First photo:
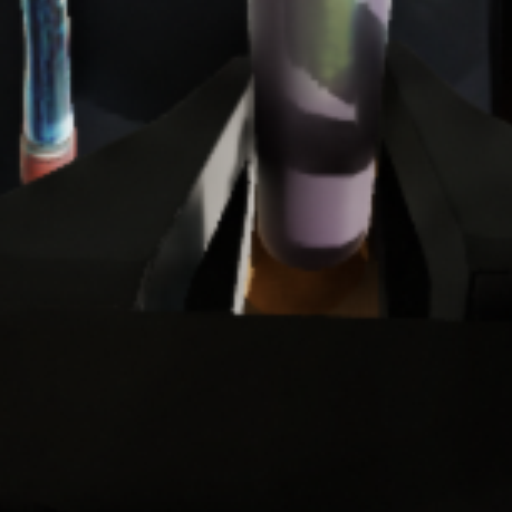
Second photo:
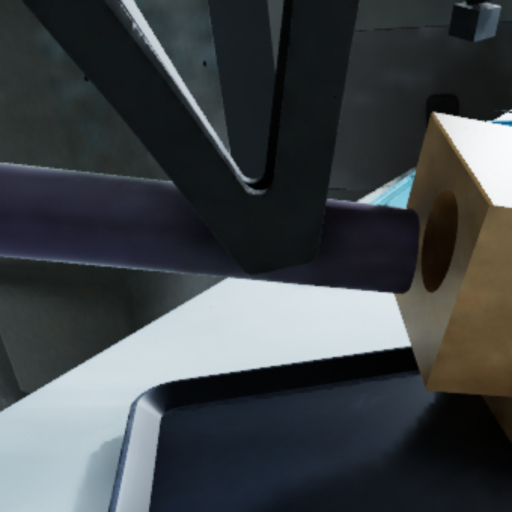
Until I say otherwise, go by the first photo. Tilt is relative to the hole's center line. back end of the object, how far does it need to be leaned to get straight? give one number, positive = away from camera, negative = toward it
-2°
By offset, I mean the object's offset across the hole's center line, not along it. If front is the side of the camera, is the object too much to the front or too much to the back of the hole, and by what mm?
Too much to the back, 2.7 mm.
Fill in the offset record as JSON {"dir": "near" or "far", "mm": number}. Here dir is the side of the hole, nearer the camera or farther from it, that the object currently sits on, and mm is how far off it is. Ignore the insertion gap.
{"dir": "far", "mm": 2.7}
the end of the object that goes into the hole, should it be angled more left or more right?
right
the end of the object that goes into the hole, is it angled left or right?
left
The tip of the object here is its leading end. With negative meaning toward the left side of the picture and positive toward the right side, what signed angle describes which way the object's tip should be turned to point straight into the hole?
+7°
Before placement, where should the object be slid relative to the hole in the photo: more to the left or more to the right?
It should be slid more to the left.
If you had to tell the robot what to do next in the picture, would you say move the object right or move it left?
I'd say move it left.
